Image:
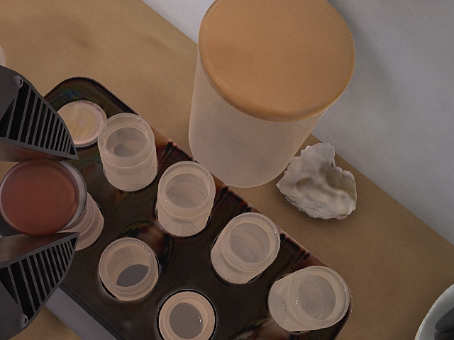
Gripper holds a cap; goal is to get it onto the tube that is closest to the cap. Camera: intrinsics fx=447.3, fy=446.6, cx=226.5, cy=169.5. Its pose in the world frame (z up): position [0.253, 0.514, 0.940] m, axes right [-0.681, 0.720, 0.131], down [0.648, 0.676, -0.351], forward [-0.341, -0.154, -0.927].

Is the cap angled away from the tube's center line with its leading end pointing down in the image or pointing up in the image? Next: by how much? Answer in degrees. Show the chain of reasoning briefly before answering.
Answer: Leading end at (48, 195)
10 mm back along its center line: (41, 196)
If it were straight, that would be at (42, 187)
The difference has a component of 8.4 px down in the image
At about 2.48 px/mm, that's 8.4 / 2.48 = 3.4 mm
Its top leans asin(3.4 / 10) = 20° that way, so its leading end points up in the image
Answer: 20 deg up

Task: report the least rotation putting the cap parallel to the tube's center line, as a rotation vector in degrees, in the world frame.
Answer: [14, -14, 0]

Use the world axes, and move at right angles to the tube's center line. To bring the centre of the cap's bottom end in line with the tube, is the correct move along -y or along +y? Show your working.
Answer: Move right ≈ -0.7 mm, along [-0.69, 0.73, 0.00]
Move down in the image ≈ -3.1 mm, along [0.73, 0.69, 0.00]
y: -0.7 × 0.73 + -3.1 × 0.69 = -2.6 mm
Answer: -y

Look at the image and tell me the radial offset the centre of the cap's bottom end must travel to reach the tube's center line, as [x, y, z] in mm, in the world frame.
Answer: [-1.8, -2.6, 0.0]

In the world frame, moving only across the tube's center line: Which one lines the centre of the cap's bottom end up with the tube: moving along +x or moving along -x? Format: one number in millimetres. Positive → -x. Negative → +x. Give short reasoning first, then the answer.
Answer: Move right ≈ -0.7 mm, along [-0.69, 0.73, 0.00]
Move down in the image ≈ -3.1 mm, along [0.73, 0.69, 0.00]
x: -0.7 × -0.69 + -3.1 × 0.73 = -1.8 mm
Answer: 1.8

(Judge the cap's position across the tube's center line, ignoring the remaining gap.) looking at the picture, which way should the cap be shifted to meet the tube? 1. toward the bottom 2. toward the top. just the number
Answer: 2

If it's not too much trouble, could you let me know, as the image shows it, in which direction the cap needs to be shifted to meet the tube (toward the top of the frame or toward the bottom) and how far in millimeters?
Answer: Toward the top of the frame, 3.1 mm

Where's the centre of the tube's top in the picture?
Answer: (63, 208)

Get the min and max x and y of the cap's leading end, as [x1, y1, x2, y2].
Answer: [8, 157, 87, 233]

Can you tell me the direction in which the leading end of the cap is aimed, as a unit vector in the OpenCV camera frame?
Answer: [-0.14, 0.01, 0.99]

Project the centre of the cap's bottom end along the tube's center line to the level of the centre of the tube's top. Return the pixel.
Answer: (63, 214)
